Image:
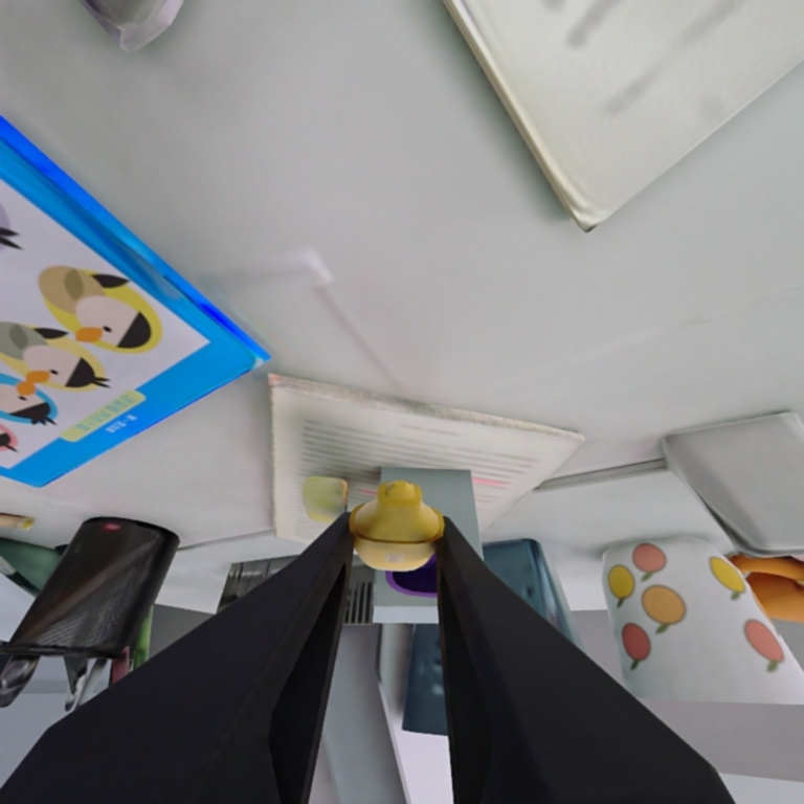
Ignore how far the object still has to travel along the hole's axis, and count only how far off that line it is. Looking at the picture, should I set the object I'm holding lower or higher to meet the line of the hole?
lower
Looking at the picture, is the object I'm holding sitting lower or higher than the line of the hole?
higher
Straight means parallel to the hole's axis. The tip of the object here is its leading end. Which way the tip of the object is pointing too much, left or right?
It points too much to the right.
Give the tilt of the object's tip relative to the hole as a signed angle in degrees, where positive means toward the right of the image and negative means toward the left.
+2.6°
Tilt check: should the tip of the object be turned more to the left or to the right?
left
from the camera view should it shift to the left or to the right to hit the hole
to the right
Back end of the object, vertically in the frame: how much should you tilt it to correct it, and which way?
7.7°, up
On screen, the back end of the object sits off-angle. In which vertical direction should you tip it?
Up
